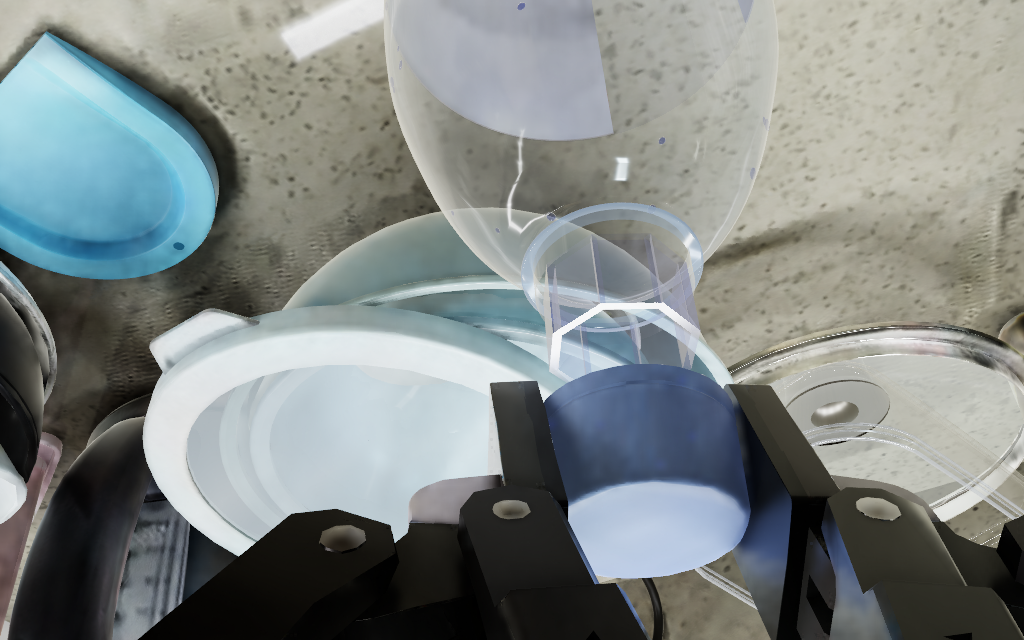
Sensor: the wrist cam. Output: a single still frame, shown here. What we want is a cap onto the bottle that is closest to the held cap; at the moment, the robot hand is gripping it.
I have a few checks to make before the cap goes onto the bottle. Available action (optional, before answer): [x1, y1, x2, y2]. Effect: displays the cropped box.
[370, 200, 790, 620]
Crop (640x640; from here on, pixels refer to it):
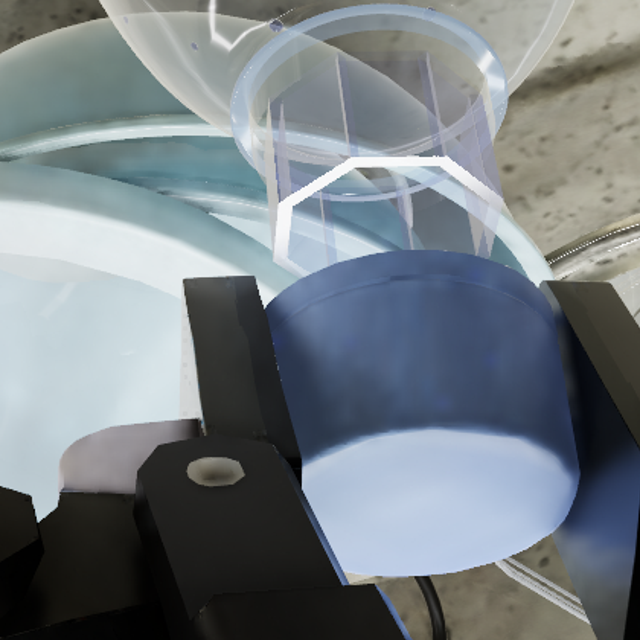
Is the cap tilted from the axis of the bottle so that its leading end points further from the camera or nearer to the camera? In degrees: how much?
nearer, 1°
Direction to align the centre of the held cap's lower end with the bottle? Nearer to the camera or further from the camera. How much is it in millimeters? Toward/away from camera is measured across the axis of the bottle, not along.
0.0 mm
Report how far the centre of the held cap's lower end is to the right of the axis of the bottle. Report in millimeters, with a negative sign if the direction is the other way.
-0.2
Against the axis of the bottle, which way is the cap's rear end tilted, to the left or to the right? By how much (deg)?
left, 1°
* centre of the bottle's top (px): (386, 231)
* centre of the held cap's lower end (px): (401, 340)
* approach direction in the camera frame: [-0.05, -0.75, 0.65]
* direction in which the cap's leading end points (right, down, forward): [-0.03, -0.77, 0.63]
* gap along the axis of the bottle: 13.9 mm
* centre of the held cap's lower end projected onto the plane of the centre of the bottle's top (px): (385, 230)
